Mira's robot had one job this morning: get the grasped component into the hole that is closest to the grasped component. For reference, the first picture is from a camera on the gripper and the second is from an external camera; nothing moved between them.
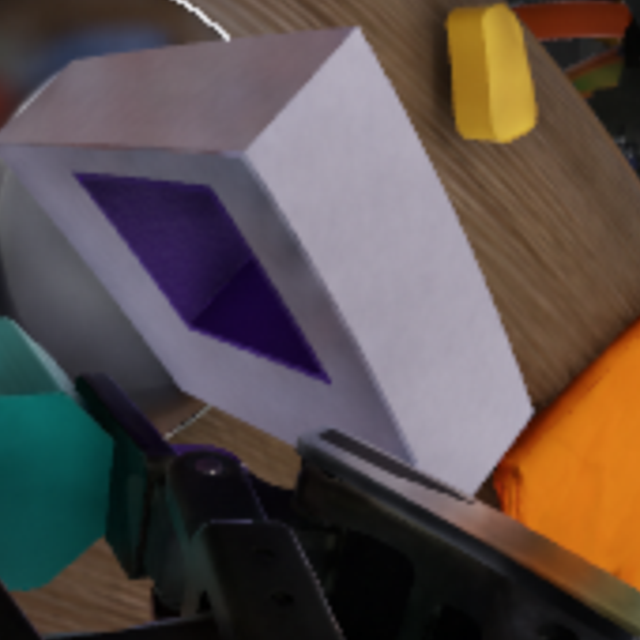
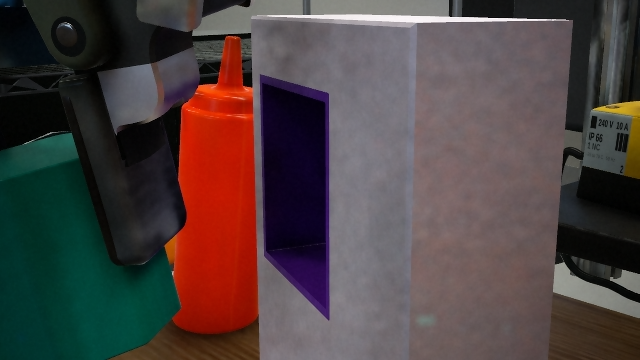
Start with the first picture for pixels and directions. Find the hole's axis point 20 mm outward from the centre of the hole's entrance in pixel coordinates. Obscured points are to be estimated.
(126, 344)

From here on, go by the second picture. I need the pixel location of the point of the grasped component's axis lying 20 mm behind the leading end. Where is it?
(59, 246)

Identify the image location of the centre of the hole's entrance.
(291, 187)

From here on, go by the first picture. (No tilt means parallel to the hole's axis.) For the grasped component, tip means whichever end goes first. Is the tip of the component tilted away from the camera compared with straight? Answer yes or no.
no

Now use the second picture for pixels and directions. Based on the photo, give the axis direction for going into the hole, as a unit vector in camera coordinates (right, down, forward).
[0.93, -0.09, 0.37]

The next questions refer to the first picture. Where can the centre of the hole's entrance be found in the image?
(197, 269)

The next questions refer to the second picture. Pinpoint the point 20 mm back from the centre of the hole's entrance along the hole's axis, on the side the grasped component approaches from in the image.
(207, 195)

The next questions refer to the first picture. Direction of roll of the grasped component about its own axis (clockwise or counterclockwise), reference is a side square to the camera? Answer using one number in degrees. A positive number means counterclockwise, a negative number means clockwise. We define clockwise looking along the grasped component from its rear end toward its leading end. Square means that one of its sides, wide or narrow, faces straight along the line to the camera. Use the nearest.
-26

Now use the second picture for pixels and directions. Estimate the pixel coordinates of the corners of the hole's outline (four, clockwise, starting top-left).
(262, 82), (325, 102), (326, 309), (266, 251)

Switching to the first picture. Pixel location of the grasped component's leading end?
(61, 376)

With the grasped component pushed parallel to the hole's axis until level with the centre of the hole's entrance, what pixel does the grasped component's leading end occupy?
(178, 255)

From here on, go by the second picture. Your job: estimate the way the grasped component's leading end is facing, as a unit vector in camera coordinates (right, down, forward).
[0.87, -0.30, 0.40]

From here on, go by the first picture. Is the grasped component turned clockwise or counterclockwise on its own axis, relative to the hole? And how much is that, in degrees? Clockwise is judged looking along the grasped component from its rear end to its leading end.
2 degrees counterclockwise

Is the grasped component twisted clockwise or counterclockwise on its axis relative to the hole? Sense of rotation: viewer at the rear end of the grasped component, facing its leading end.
Counterclockwise

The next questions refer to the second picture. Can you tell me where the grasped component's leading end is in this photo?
(150, 216)

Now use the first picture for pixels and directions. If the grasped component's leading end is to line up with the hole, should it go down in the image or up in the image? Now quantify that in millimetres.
4.4 mm down

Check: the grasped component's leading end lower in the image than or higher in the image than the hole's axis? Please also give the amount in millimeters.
4.4 mm higher

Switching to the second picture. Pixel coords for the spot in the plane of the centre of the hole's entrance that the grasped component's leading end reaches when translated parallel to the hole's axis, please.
(287, 201)

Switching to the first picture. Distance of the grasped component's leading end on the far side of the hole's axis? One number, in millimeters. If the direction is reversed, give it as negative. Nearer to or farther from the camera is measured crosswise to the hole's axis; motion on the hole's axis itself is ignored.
2.2

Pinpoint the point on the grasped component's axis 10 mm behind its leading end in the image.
(22, 414)

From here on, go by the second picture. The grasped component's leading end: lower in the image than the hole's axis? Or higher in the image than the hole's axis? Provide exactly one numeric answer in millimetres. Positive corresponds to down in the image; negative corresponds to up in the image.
3.2

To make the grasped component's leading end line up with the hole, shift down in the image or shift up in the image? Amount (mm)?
3.2 mm up
